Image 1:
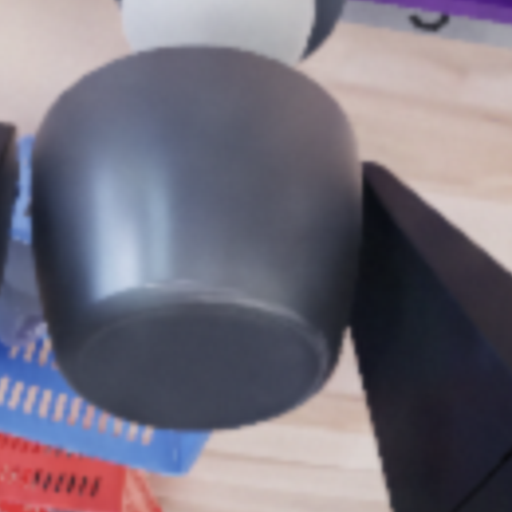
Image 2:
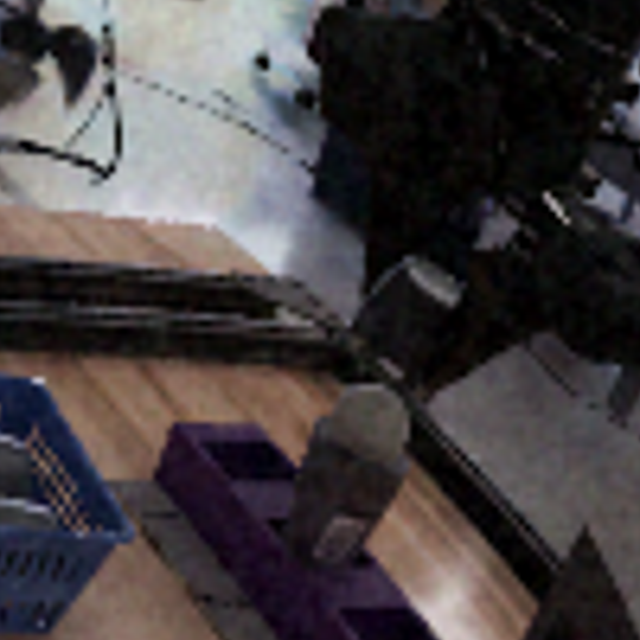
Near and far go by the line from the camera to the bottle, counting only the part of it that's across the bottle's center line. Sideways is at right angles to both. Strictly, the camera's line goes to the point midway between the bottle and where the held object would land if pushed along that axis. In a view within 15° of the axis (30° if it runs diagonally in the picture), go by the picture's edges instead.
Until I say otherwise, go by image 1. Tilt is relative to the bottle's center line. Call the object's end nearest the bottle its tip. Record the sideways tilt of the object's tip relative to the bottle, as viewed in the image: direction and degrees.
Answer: Left, 9°

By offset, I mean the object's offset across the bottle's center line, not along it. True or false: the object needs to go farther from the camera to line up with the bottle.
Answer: False

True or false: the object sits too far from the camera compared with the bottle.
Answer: True

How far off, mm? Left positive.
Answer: -3 mm

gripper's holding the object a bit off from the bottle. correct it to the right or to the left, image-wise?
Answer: to the left
